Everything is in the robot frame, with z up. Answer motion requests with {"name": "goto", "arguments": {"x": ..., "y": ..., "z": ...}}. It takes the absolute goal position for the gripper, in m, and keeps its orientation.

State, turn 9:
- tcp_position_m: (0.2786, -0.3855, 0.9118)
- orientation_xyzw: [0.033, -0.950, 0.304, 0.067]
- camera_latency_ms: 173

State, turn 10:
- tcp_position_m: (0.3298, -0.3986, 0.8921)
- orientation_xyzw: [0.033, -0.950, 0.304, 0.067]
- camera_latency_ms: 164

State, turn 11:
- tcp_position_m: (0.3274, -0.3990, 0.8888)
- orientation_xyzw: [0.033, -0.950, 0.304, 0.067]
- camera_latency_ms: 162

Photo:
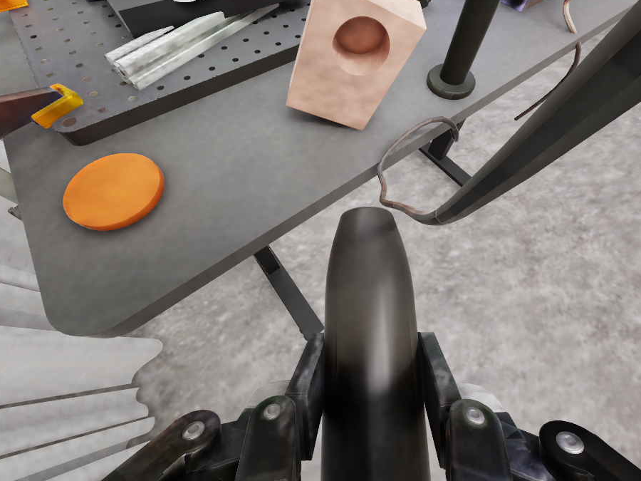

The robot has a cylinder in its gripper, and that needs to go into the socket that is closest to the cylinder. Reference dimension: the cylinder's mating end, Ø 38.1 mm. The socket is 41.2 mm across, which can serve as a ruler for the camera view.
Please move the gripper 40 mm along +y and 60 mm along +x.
{"name": "goto", "arguments": {"x": 0.3874, "y": -0.3590, "z": 0.8888}}
